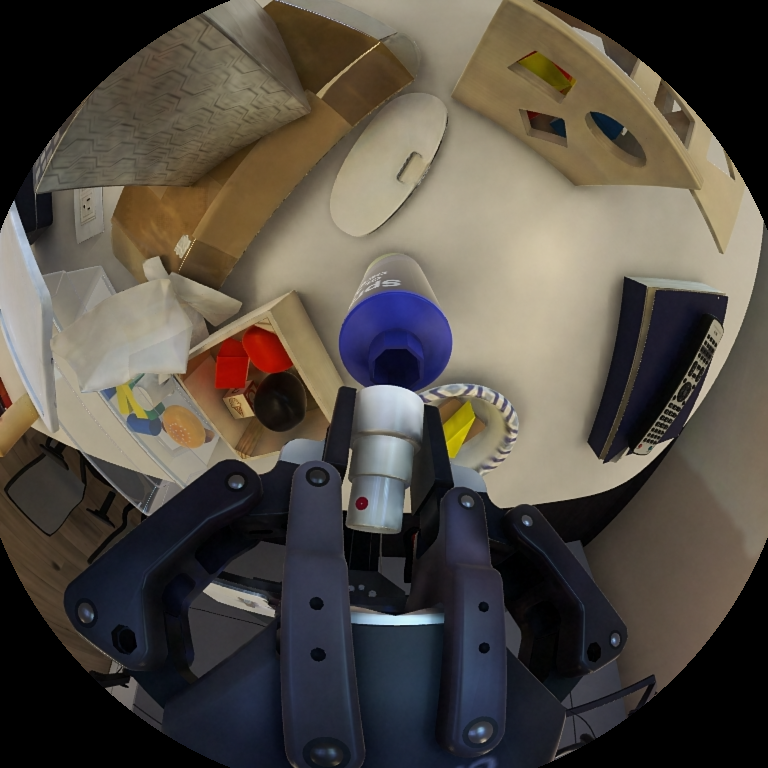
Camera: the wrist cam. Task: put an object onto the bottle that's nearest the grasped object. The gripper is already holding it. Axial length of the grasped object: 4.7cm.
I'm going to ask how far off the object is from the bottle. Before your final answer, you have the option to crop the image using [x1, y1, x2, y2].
[260, 250, 600, 590]
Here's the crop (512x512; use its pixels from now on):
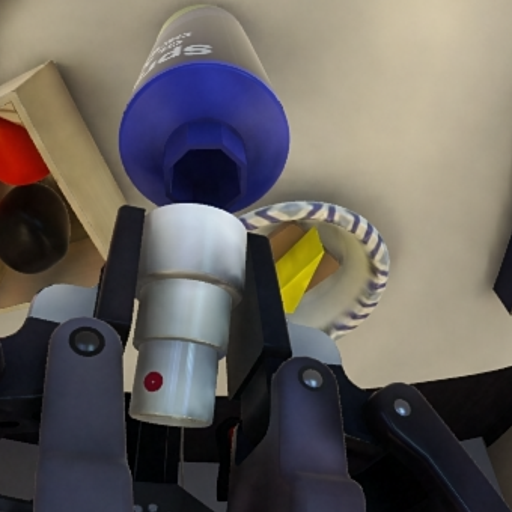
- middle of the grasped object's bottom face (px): (193, 233)
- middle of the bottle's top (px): (205, 181)
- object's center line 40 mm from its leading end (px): (176, 391)
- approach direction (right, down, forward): [0.03, -0.54, 0.84]
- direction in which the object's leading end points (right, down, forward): [0.10, -0.81, 0.58]
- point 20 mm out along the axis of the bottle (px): (206, 228)
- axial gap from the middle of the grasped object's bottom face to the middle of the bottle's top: 6.7 mm
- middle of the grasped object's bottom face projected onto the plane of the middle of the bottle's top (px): (193, 218)
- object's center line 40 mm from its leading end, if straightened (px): (190, 363)
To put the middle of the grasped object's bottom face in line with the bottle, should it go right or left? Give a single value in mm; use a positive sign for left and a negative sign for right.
-3.1
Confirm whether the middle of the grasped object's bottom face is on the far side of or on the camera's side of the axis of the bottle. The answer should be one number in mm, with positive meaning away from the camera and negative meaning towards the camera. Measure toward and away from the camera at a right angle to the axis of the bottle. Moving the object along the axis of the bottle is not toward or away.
11.3
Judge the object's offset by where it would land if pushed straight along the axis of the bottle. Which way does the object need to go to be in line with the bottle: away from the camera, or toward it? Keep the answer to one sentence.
It needs to go toward the camera.
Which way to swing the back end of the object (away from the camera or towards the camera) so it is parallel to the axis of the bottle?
towards
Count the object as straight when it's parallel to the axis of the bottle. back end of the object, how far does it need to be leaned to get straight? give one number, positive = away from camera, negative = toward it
-22.1°
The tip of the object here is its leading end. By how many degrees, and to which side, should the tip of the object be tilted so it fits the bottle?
4.6° to the left
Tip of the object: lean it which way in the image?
Left
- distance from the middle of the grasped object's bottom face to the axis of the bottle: 11.8 mm
